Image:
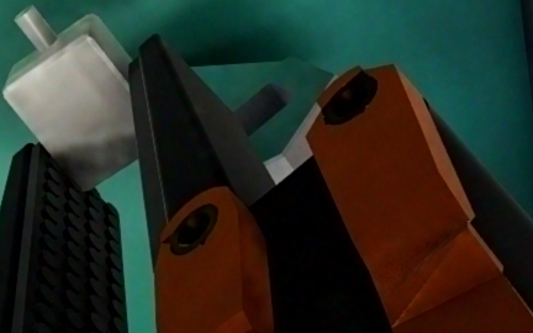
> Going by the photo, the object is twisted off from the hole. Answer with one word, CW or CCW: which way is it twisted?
CW
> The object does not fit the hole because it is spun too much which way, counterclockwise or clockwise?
clockwise
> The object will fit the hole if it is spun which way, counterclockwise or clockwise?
counterclockwise
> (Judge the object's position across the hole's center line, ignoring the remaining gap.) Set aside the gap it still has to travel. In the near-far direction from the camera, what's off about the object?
It's too near the camera.
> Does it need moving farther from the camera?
Yes.
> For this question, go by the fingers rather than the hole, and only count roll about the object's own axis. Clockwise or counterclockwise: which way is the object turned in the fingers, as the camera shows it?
clockwise
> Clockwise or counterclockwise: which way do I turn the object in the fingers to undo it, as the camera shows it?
counterclockwise
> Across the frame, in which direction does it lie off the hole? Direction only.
left
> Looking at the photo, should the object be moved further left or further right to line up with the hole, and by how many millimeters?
Further right, 19.2 mm
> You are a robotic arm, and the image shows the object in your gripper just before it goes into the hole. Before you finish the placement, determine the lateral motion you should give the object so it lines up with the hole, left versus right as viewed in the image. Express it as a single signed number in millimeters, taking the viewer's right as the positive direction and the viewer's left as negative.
+19.2 mm
